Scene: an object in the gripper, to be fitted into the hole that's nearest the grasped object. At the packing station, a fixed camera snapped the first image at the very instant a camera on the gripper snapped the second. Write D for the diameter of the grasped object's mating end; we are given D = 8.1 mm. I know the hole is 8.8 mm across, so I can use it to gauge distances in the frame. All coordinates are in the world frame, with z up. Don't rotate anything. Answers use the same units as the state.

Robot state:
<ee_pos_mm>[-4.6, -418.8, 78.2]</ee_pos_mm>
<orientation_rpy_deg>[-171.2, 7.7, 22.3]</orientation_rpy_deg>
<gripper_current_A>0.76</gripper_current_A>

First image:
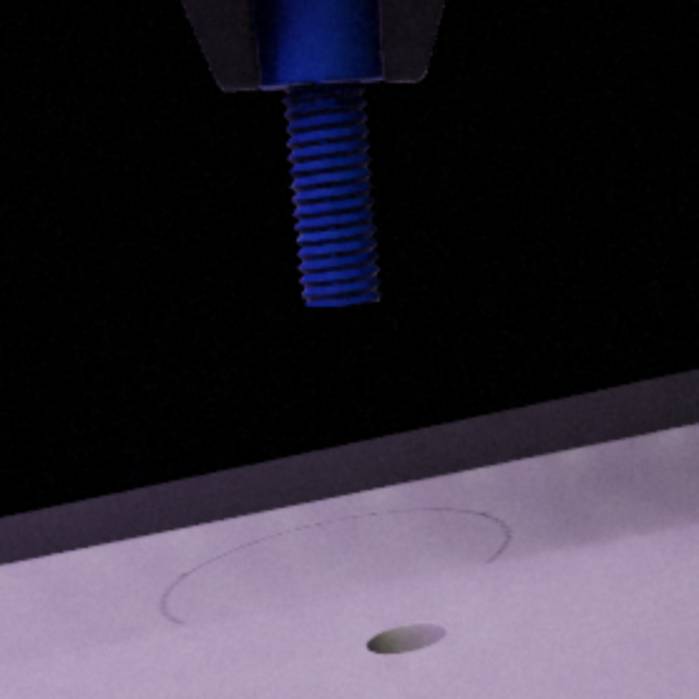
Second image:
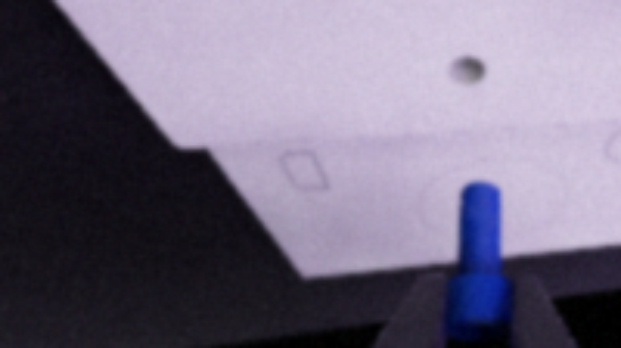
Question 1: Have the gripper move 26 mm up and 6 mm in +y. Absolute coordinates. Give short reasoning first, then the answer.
Now at [-4.6, -418.8, 78.2]
Move by [0.0, 6.0, 26.0]
x: -4.6 + 0.0 = -4.6
y: -418.8 + 6.0 = -412.8
z: 78.2 + 26.0 = 104.2
Answer: [-4.6, -412.8, 104.2]
